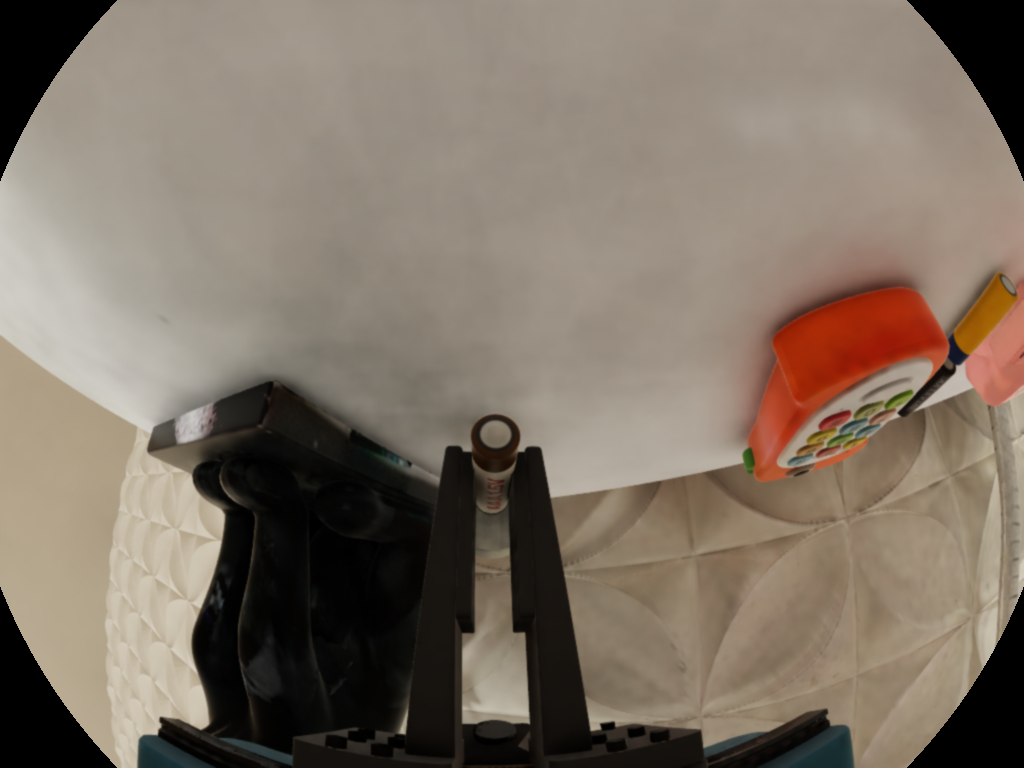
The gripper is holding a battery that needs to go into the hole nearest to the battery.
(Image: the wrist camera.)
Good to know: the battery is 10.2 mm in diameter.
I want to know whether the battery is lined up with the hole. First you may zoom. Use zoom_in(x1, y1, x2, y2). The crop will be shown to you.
zoom_in(430, 450, 550, 570)
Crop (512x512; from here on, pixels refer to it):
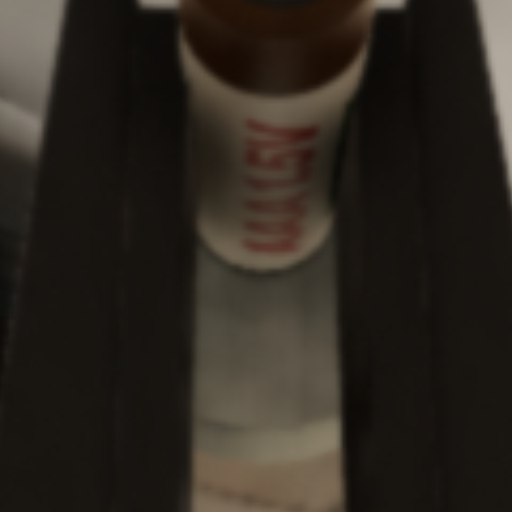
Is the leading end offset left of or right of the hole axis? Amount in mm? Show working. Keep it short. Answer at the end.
Leading end at (263, 204), hole at (262, 205)
Gap along the axis ≈ 7.8 mm
Pushed straight in, it lands at (263, 226)
Its miss has a component of 0.9 px right
Scale that way ≈ 13.15 px/mm
Offset = 0.9 / 13.15 = 0.1 mm
So: Right, 0.1 mm
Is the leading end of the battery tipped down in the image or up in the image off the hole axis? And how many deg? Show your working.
Leading end at (263, 204)
30 mm back along its center line: (273, 40)
If it were straight, that would be at (262, 79)
The difference has a component of 40.5 px up in the image
At about 17.33 px/mm, that's 40.5 / 17.33 = 2.3 mm
Its tail end leans asin(2.3 / 30) = 4° that way, so its leading end points down in the image
So: Down, 4 deg
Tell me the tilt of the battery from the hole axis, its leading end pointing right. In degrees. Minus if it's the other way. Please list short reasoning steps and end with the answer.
Leading end at (263, 204)
30 mm back along its center line: (273, 40)
If it were straight, that would be at (262, 79)
The difference has a component of 9.9 px right
At about 18.37 px/mm, that's 9.9 / 18.37 = 0.5 mm
Its tail end leans asin(0.5 / 30) = 1° that way, so its leading end points left
So: -1
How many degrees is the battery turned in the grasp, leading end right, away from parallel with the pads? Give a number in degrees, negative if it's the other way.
0
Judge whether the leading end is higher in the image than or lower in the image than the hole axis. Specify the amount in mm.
Lower, 1.7 mm
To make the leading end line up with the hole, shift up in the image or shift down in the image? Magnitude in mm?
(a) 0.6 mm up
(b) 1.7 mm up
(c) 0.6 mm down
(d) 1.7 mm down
b
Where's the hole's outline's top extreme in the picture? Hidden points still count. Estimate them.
(264, 134)
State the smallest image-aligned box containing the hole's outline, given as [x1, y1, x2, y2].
[188, 134, 336, 277]
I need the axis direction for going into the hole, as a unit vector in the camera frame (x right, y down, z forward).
[-0.05, 0.50, 0.86]
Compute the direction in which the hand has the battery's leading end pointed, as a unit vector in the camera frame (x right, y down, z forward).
[-0.07, 0.57, 0.82]
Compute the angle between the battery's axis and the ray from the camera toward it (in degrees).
18 deg
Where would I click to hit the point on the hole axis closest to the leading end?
(262, 181)
